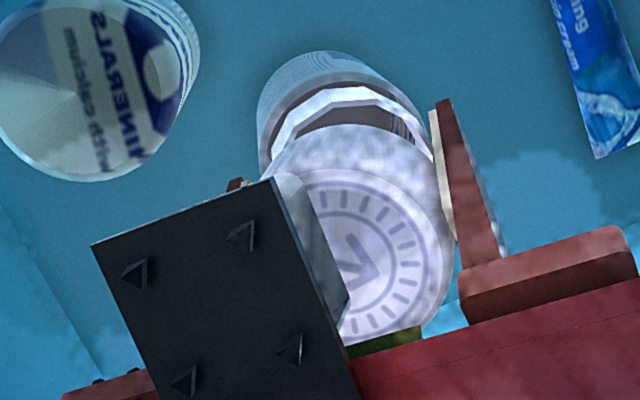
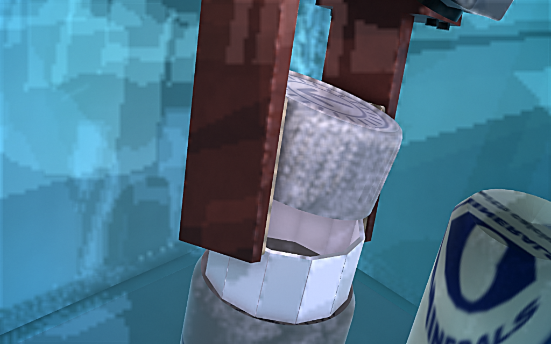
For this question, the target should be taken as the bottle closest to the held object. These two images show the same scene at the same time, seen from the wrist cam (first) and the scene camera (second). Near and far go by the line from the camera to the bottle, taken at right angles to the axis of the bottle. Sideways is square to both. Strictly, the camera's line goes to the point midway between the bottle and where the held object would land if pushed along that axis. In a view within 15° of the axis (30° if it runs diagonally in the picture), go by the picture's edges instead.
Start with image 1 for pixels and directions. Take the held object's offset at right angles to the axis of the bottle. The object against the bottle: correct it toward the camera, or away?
toward the camera

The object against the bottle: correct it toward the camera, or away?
toward the camera

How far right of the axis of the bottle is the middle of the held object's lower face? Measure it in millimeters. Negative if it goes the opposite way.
-5

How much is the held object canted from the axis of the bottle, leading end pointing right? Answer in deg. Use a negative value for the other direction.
15

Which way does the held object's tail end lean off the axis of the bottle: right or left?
Left
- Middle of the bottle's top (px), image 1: (357, 182)
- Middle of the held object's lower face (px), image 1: (353, 220)
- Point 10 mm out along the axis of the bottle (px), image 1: (363, 194)
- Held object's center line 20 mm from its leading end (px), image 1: (341, 257)
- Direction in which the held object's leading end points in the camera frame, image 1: [0.16, -0.36, 0.92]
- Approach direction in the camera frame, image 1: [-0.09, -0.28, 0.95]
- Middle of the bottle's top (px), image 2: (291, 214)
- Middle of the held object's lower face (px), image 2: (291, 178)
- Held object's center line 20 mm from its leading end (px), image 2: (319, 111)
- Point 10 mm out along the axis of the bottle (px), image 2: (299, 182)
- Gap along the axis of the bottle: 7 mm
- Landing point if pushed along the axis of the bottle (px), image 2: (286, 199)
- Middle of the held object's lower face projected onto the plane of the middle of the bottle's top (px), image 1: (349, 211)

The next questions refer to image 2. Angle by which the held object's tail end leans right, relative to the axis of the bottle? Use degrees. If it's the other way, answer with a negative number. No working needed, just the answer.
9

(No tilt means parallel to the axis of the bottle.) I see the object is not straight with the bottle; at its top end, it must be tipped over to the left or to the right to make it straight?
It must be tipped to the left.

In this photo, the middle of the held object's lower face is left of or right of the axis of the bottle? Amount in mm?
Left, 2 mm

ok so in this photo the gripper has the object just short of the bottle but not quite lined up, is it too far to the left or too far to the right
too far to the left
